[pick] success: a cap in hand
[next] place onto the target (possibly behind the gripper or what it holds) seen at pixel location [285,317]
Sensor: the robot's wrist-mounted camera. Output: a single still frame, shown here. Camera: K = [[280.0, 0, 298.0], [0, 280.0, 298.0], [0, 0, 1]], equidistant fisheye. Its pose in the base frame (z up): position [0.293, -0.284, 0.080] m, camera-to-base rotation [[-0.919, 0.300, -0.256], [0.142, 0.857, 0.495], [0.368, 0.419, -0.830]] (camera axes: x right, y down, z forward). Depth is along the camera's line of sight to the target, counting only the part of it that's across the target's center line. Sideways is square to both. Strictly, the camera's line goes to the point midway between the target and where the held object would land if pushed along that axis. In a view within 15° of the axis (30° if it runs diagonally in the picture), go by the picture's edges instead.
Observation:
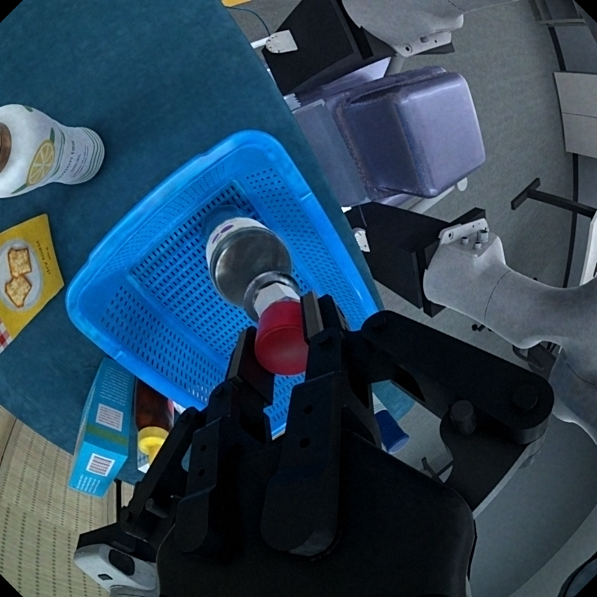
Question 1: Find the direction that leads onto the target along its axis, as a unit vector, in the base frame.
[0.00, 0.00, -1.00]
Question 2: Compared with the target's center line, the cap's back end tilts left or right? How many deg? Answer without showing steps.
17° left
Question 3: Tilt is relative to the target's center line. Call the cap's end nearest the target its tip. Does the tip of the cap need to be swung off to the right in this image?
No.
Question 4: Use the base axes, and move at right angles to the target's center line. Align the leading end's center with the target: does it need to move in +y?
No
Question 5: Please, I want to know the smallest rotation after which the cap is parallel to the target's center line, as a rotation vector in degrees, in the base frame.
[-3, -19, 0]
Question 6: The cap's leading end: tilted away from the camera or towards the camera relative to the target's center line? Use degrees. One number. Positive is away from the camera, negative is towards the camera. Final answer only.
+9
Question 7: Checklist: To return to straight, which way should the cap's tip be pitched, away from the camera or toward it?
The tip should be pitched 9° toward the camera.
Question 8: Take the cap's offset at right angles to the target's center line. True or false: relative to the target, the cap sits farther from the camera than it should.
True
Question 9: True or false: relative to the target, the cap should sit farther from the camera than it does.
False
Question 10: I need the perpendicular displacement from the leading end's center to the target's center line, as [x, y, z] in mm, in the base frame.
[-0.9, -2.3, 0.0]
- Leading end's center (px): (287, 327)
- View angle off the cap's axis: 32°
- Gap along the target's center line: 5.2 mm
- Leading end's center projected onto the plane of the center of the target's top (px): (284, 322)
